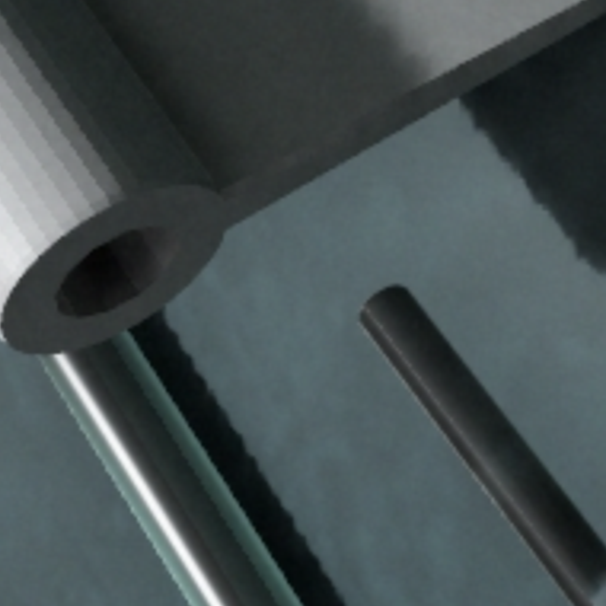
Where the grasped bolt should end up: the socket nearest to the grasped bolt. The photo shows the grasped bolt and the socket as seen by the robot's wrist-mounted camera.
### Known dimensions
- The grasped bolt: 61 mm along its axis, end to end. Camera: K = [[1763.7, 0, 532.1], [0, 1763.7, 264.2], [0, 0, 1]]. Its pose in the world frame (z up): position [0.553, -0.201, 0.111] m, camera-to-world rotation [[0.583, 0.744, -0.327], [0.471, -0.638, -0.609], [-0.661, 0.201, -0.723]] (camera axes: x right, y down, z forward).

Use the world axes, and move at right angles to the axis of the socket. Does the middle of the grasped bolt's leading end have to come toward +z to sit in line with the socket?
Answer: yes
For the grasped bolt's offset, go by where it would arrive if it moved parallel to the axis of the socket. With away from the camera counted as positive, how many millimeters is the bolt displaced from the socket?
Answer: 6 mm
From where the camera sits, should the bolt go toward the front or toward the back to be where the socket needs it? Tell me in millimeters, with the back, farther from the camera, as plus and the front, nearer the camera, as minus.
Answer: -6 mm
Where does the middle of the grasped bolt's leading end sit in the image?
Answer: [379, 300]
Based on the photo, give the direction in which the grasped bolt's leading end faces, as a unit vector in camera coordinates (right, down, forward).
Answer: [-0.59, -0.73, 0.33]
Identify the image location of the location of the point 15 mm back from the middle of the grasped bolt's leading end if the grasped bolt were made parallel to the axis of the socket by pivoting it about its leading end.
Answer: [498, 461]
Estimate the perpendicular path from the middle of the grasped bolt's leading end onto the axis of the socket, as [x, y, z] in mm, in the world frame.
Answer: [0.0, -4.4, 14.7]
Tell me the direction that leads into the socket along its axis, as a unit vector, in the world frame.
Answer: [-1.00, 0.00, 0.00]
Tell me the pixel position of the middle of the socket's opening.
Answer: [117, 272]
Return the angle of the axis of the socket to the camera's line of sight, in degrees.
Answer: 63
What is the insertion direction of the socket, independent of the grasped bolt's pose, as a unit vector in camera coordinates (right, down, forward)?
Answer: [-0.58, -0.74, 0.33]
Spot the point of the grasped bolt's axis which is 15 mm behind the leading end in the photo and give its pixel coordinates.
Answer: [500, 459]
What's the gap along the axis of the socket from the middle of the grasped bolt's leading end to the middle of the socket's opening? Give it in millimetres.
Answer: 11 mm
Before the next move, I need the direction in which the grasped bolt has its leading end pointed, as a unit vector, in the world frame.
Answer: [-1.00, -0.01, 0.01]
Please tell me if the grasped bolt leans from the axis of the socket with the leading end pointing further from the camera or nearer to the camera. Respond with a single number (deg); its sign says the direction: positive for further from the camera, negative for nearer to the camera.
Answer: 0
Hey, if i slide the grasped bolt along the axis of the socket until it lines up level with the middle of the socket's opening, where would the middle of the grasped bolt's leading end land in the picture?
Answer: [300, 194]
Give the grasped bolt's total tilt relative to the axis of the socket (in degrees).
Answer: 1
